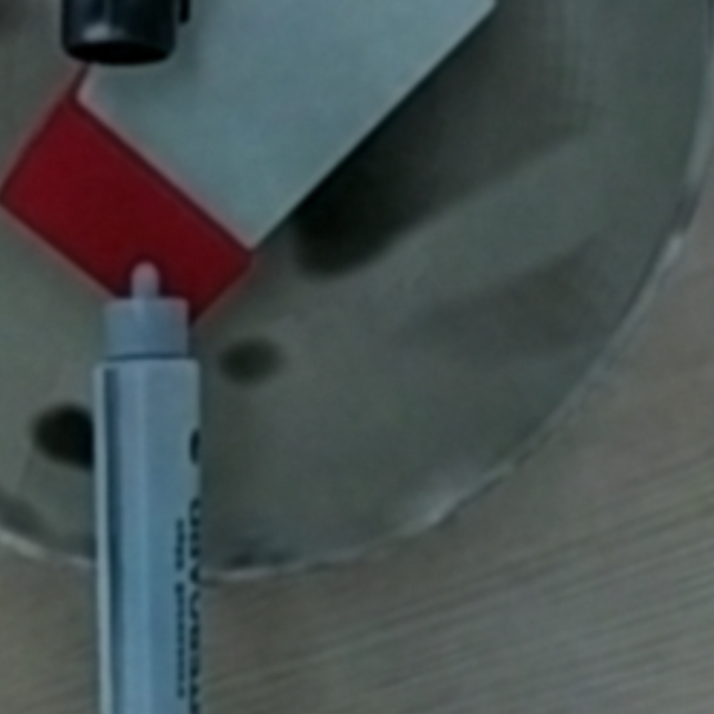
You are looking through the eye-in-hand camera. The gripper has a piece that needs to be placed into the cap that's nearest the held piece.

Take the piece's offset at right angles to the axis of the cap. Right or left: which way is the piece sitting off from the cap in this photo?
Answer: right
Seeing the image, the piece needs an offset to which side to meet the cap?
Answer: The left
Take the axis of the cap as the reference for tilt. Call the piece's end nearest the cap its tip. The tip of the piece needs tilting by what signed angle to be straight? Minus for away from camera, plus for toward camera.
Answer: +7°
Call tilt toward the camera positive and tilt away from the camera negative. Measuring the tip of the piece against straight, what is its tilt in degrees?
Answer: -7°
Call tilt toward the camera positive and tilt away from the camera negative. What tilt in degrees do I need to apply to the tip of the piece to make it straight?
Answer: +7°
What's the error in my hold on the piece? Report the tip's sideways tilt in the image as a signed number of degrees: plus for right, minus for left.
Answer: -3°
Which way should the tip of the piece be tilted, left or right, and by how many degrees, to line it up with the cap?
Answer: Right, 3 degrees
